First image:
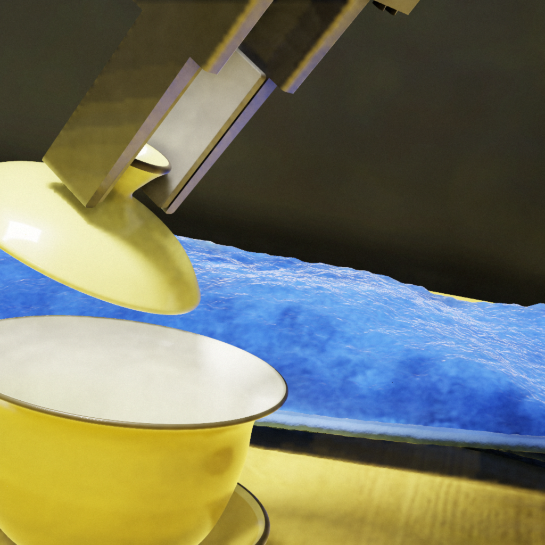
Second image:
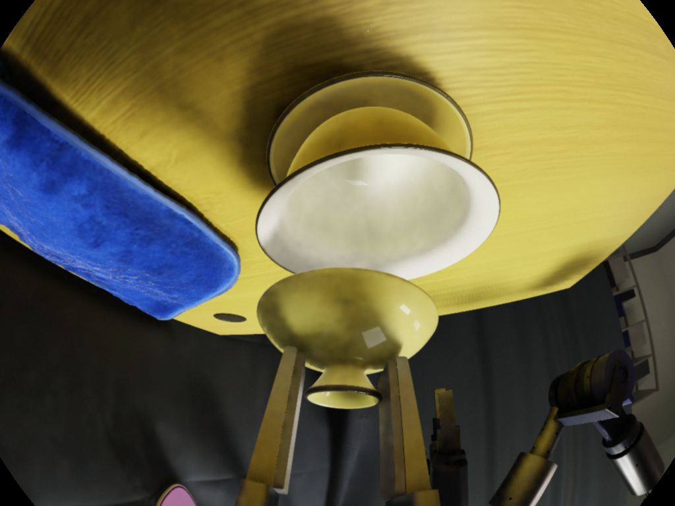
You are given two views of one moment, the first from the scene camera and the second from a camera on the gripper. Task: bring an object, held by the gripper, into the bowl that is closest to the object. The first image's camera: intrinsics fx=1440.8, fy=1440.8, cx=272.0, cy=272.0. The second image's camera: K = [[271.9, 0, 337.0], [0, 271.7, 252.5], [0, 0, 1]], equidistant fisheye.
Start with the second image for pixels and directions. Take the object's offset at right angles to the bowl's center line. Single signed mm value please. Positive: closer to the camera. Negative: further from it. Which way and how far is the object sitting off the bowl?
-24.5
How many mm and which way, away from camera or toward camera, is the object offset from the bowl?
24.5 mm away from the camera.
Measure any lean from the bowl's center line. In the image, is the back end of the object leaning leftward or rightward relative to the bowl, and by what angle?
Leftward, 4°
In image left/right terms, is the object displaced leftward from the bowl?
Yes
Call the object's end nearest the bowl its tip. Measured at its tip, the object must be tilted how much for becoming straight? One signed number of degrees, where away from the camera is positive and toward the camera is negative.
-18°
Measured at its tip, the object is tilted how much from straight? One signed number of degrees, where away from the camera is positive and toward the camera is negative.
+18°
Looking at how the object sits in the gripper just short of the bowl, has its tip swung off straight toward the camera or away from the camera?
Its tip has swung 18° away from the camera.
